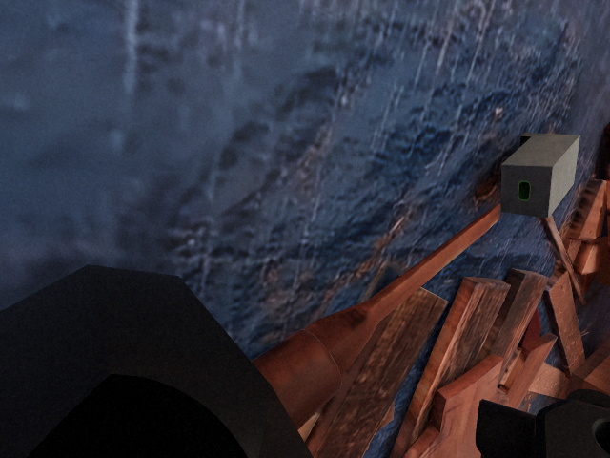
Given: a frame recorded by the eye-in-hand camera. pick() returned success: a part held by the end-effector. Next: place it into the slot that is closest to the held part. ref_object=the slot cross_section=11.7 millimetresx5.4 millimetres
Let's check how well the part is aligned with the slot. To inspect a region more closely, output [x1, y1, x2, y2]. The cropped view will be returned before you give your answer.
[460, 140, 570, 250]
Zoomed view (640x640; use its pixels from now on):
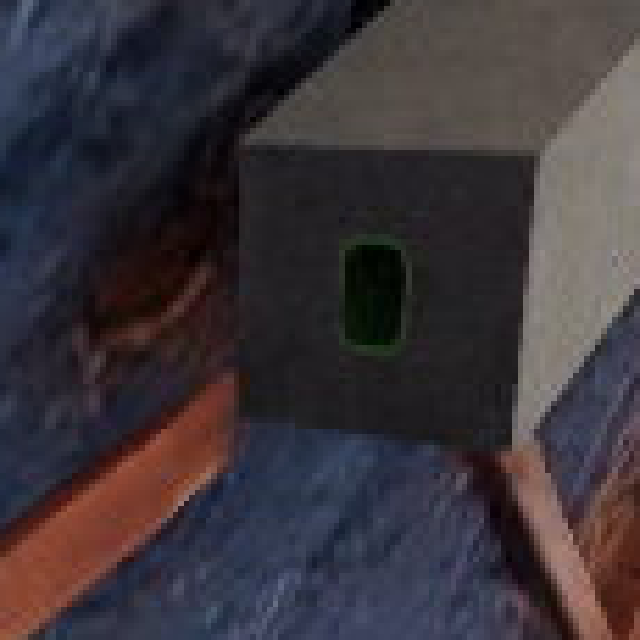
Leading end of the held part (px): [228, 412]
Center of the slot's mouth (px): [372, 295]
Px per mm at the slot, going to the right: 10.8
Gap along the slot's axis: 26.4 mm
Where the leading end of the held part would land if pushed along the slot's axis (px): [333, 298]
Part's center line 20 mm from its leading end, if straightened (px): [137, 511]
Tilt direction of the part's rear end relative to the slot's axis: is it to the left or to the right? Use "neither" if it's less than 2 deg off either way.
Left
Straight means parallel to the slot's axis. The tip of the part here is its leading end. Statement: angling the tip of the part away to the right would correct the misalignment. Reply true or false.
false
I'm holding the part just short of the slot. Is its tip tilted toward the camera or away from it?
Toward the camera.
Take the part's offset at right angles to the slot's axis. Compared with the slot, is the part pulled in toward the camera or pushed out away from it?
Pushed out
